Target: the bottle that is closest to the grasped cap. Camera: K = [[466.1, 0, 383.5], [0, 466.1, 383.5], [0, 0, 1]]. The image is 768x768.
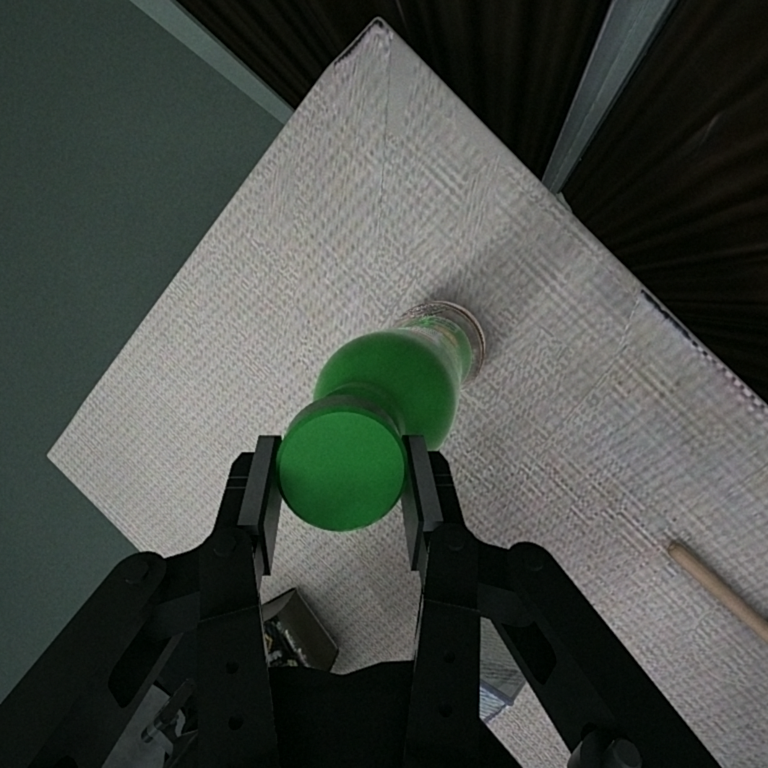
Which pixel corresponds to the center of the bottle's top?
(351, 435)

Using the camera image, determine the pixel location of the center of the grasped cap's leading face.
(342, 452)

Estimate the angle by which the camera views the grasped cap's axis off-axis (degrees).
19.1

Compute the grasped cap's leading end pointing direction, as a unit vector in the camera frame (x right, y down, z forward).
[-0.09, -0.19, 0.98]

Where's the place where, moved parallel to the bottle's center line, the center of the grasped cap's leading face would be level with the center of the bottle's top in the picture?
(351, 443)

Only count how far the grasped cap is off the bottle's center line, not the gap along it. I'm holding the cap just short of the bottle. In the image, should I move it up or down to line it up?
up

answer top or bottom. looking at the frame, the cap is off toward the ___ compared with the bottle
bottom

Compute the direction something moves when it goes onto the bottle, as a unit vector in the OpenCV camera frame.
[0.22, -0.19, 0.96]

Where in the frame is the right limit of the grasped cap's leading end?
(401, 451)

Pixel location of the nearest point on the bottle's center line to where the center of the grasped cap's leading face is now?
(342, 444)

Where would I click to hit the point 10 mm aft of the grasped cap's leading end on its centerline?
(342, 463)

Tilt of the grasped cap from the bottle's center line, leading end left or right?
left

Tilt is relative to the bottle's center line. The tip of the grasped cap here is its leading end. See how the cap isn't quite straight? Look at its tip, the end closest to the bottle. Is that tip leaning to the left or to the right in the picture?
Left

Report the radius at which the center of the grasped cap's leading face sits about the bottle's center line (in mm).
3.0
